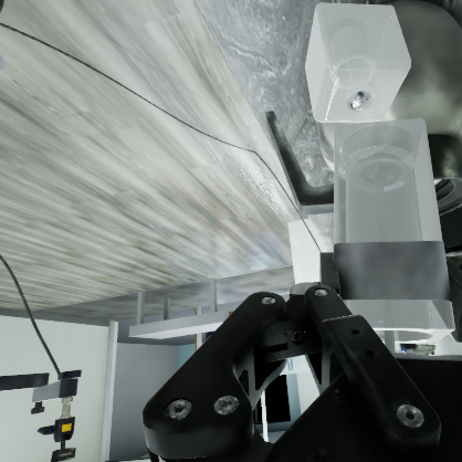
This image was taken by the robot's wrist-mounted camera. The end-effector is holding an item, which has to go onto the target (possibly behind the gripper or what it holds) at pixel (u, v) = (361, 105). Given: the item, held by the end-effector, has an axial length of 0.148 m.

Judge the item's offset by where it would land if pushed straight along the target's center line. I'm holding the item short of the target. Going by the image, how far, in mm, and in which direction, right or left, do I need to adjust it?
2.4 mm, left
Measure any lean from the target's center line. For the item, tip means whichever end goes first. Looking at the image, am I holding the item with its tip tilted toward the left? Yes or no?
No
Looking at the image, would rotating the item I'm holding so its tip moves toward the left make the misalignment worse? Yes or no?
No
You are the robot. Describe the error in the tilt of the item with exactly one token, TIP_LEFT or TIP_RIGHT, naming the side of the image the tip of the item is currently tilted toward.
TIP_RIGHT
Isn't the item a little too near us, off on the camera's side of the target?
No
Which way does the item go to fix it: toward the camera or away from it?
Toward the camera, 13.0 mm.
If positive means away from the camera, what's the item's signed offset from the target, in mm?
+13.0 mm
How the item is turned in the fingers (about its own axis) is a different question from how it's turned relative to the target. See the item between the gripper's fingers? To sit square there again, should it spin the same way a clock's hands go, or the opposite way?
It should spin the same way as a clock's hands, by 7°.
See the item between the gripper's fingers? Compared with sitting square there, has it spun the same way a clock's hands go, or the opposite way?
It has spun the opposite way to a clock's hands, by 7°.
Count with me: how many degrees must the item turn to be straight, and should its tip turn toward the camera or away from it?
6 degrees, toward the camera.
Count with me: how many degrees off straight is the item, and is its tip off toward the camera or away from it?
6 degrees, away from the camera.
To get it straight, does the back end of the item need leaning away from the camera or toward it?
Away from the camera
